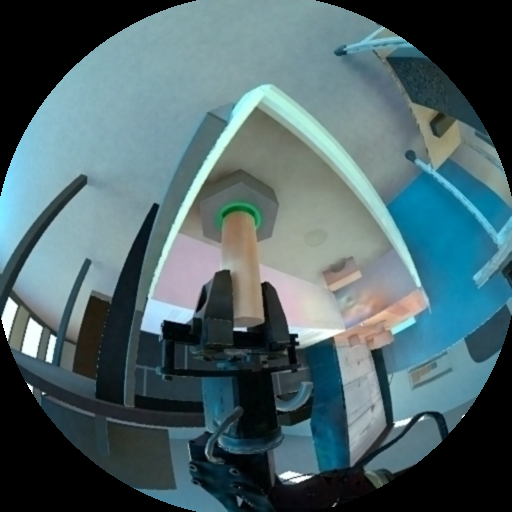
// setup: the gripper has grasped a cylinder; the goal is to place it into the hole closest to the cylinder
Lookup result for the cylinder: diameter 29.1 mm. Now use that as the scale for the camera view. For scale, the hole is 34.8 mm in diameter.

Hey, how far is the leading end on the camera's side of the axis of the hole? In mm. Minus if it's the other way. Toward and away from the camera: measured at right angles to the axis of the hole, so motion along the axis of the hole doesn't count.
0
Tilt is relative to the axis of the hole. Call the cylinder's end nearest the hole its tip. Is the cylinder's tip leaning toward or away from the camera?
It's leaning toward the camera.
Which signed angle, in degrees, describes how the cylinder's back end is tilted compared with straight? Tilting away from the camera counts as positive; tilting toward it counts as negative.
+6°
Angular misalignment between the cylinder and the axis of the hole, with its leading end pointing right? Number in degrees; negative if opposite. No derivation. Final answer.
1
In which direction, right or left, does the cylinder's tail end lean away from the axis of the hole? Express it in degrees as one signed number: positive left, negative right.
1
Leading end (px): (238, 223)
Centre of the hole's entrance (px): (238, 221)
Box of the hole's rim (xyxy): [219, 205, 257, 235]
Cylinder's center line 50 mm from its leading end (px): (239, 271)
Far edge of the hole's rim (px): (239, 235)
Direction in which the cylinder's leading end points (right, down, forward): [-0.07, -0.82, 0.57]
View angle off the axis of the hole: 38°
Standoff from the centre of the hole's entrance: 3 mm
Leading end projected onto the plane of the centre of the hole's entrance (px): (238, 220)
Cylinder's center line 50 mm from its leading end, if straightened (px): (241, 267)
